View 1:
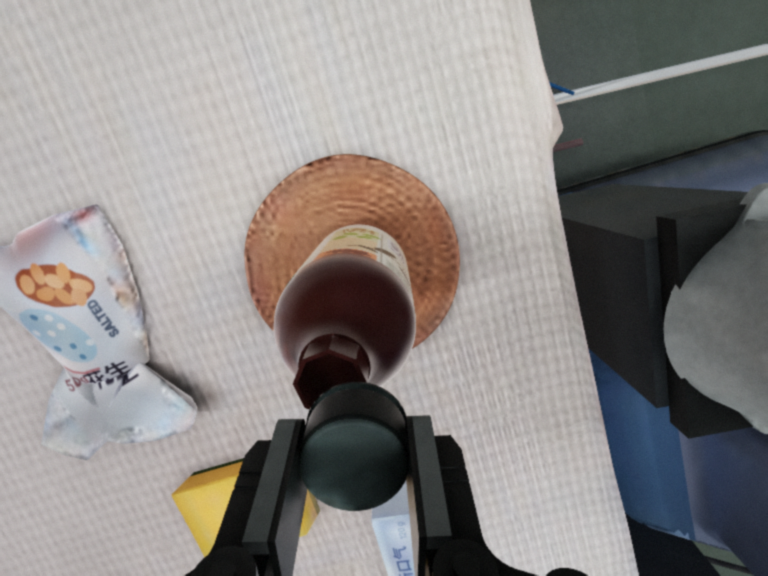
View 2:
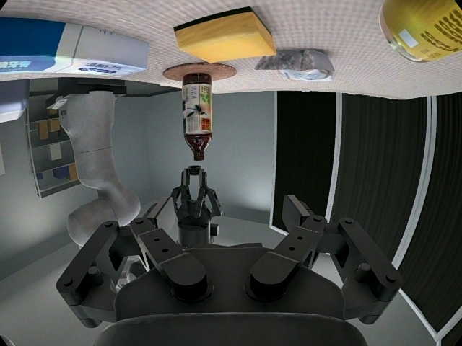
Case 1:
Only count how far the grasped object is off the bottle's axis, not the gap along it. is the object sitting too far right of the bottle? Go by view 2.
no

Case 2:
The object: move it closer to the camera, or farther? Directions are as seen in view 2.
Farther
